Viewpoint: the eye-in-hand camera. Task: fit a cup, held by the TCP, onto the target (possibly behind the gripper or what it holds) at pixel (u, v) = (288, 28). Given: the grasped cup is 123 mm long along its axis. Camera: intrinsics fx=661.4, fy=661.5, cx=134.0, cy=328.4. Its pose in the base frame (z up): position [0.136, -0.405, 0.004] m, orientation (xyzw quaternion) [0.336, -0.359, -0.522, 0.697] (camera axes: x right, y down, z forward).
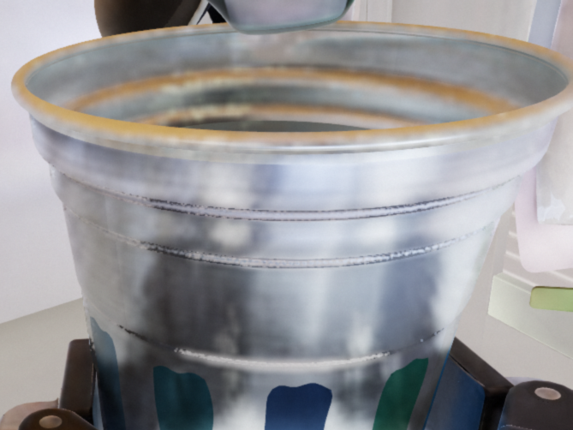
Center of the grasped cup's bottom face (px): (278, 57)
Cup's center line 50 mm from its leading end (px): (261, 298)
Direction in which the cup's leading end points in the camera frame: [-0.04, -0.84, -0.53]
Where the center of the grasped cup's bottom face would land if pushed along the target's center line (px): (277, 24)
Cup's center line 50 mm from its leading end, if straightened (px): (286, 298)

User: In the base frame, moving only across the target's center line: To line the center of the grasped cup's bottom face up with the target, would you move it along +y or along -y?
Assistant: +y

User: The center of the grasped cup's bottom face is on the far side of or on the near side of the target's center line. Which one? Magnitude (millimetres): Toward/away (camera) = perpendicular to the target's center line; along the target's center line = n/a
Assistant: Far side, 6.4 mm

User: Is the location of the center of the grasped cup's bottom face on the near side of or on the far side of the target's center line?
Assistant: Far side

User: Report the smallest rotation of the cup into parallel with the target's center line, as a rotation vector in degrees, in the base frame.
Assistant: [6, 2, 0]

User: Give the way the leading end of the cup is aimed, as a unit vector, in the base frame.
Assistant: [0.04, -0.10, -0.99]

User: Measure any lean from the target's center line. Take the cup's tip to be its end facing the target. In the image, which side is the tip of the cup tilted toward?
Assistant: Right
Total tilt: 6°
